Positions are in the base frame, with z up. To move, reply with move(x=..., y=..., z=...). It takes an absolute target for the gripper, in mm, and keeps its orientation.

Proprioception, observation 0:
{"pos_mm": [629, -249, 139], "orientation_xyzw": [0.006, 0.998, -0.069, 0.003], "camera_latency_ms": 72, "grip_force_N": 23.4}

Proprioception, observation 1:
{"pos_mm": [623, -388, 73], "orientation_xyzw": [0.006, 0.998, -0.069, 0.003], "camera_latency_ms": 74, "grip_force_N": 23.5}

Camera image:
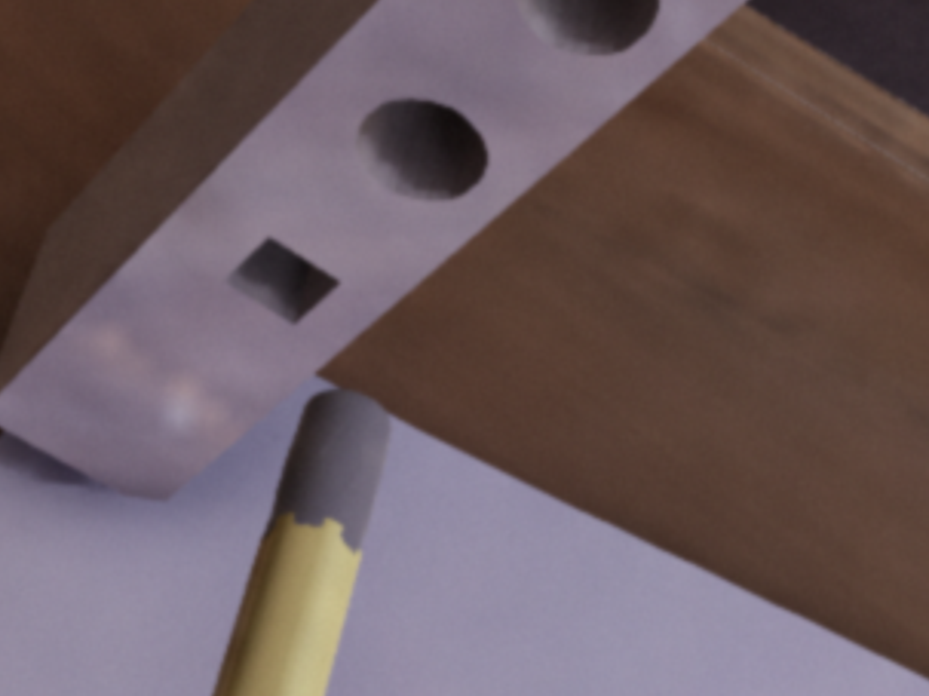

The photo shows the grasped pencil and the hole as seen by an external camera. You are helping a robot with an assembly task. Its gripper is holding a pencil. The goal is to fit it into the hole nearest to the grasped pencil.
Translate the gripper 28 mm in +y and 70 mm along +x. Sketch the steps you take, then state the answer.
Now at [623, -388, 73]
Move by [70, 28, 0]
x: 623 + 70 = 693
y: -388 + 28 = -360
z: 73 + 0 = 73
=> move(x=693, y=-360, z=73)
